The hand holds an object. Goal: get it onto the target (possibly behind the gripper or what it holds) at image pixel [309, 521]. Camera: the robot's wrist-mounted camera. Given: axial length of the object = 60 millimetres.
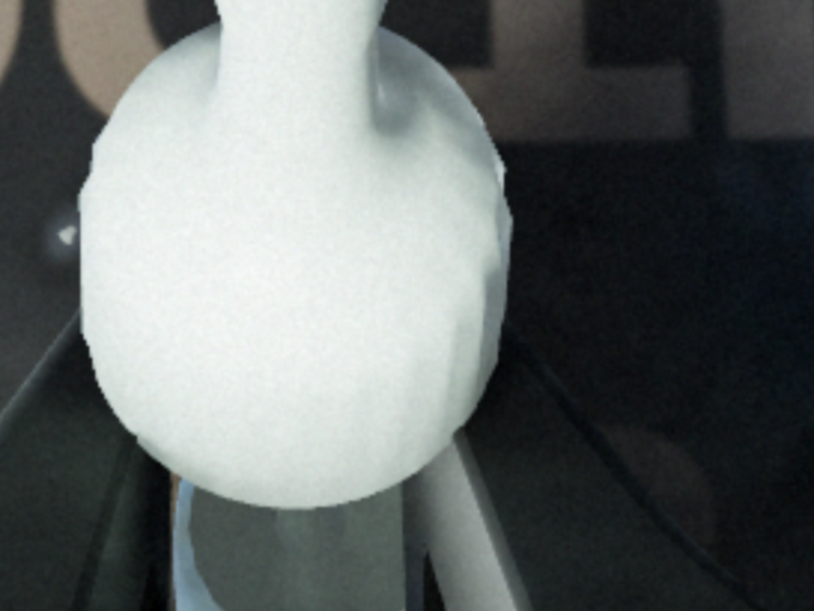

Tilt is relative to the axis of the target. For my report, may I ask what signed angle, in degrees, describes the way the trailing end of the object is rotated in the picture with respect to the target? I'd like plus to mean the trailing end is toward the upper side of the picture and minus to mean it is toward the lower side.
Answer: +16°

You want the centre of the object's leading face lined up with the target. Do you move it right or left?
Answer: left

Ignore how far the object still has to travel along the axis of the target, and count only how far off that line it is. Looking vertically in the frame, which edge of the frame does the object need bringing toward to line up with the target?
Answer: The bottom edge

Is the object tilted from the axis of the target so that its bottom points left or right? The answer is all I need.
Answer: left

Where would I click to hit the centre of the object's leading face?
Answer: (291, 311)

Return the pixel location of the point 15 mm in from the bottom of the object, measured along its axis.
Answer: (296, 144)

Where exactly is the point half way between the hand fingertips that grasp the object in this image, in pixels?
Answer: (286, 357)

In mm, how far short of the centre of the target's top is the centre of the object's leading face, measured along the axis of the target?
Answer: Can't tell exactly from nearly end-on: probably 16 to 29 mm. A look from the side would help.

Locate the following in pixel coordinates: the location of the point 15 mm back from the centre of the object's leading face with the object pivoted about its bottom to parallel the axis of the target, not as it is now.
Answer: (267, 249)

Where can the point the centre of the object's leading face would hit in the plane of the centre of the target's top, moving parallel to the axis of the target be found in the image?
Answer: (319, 383)
